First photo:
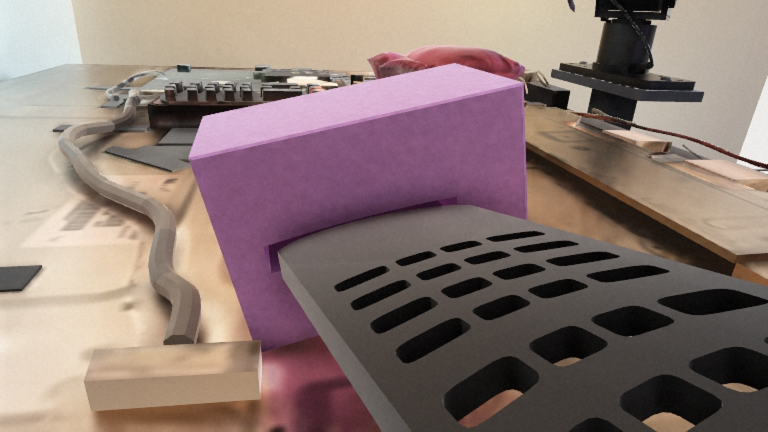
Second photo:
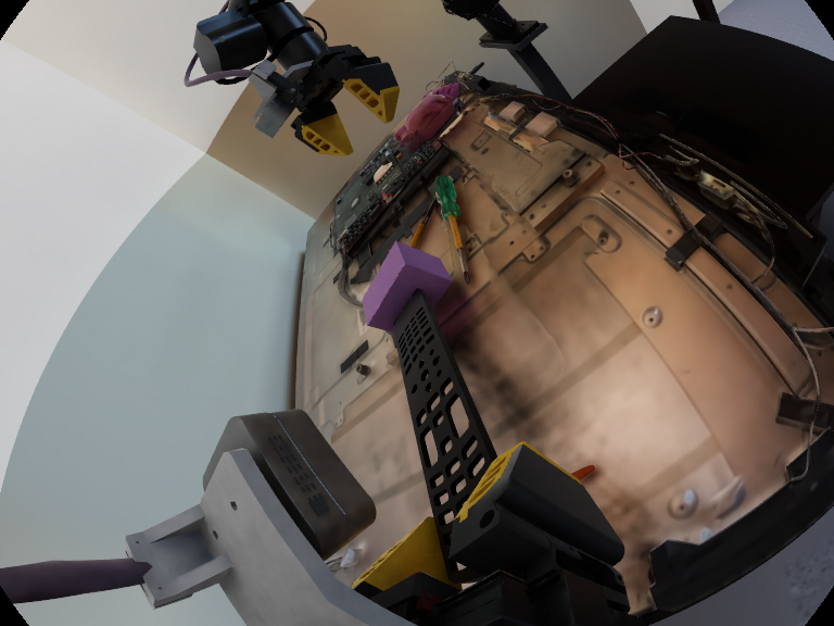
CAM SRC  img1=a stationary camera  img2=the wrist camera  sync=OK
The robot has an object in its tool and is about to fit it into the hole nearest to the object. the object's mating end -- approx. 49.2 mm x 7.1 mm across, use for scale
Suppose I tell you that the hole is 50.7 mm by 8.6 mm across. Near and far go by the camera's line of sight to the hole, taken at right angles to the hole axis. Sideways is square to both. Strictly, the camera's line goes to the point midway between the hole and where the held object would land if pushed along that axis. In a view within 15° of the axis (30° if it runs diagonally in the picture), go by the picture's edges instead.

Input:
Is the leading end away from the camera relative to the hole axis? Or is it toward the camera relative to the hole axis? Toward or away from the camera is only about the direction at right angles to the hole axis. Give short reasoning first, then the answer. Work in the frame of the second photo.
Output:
The second photo: leading end at (407,308), hole at (407,308)
The first photo: leading end at (370,231), hole at (365,232)
Let g be the gap along the axis, d the offset away from the second photo's camera, and s the offset to the right in the second photo
s ≈ 0.0 mm
In the second photo it looks 0.4 mm out along the axis: 0.66 g + 0.75 d = 0.4
In the first photo it looks 1.3 mm across the axis (right is positive): -0.87 d + 0.49 s = 1.3
Solving: g = 2.3 mm, d = -1.5 mm
Answer: toward
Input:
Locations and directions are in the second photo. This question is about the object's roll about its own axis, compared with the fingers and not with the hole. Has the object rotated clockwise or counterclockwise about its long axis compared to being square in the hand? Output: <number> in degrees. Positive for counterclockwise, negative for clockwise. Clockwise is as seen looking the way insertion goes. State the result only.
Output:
4
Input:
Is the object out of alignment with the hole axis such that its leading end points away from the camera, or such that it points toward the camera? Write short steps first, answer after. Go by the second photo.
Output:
If it were straight, the object would be seen about 41° from end-on
It's seen about 27° from end-on
Its rear end leans 41 - 27 = 14° toward the camera, so its leading end points away from the camera
Answer: away
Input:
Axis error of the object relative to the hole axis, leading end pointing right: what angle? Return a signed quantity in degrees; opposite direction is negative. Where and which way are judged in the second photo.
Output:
1
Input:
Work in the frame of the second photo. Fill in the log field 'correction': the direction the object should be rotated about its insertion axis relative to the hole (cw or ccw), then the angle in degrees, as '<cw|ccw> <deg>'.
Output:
ccw 5
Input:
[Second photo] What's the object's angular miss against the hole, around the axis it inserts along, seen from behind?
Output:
5 degrees clockwise
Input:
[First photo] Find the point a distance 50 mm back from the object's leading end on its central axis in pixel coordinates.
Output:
(484,294)
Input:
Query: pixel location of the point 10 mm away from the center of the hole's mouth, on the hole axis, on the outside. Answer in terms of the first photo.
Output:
(375,250)
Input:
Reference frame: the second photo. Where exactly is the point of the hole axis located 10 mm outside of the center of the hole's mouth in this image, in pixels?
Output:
(409,314)
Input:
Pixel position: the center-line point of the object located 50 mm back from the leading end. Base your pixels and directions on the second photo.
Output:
(415,333)
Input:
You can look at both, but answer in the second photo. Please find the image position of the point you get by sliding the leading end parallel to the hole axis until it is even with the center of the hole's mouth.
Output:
(406,307)
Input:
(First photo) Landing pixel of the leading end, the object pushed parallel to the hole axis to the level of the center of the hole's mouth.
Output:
(368,227)
